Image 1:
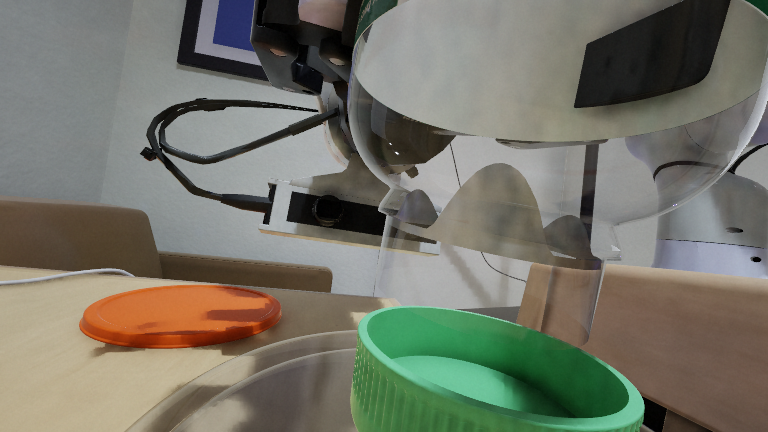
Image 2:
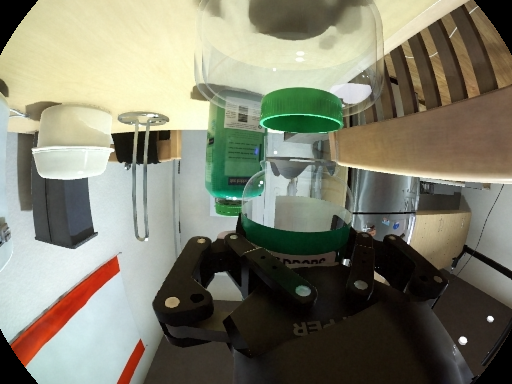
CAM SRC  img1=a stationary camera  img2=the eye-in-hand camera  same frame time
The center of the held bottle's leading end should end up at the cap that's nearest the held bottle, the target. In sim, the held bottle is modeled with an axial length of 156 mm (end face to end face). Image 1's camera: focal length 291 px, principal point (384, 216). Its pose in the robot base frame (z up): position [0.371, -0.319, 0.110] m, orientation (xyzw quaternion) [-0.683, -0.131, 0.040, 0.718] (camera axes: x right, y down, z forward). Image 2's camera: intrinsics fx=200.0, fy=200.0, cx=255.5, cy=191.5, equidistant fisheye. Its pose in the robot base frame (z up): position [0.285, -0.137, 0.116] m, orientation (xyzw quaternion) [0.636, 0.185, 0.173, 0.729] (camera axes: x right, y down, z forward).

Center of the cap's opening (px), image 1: (479, 344)
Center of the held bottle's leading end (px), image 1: (471, 295)
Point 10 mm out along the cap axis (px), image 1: (484, 302)
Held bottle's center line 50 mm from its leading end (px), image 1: (512, 100)
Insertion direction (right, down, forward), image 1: [-0.13, 0.99, -0.03]
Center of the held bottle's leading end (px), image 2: (301, 137)
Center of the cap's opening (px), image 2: (301, 124)
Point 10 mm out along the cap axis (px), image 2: (301, 138)
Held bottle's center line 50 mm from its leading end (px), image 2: (297, 208)
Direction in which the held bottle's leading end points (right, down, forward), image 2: [0.02, -0.97, -0.23]
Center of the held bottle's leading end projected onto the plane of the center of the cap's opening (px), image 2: (301, 123)
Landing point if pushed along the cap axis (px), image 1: (466, 336)

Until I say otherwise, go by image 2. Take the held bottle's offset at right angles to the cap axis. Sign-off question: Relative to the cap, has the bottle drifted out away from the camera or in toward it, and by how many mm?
In toward the camera, 4.8 mm

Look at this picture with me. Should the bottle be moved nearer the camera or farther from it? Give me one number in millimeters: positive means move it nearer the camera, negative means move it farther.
-4.8 mm

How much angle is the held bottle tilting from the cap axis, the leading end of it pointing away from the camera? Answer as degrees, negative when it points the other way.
-6
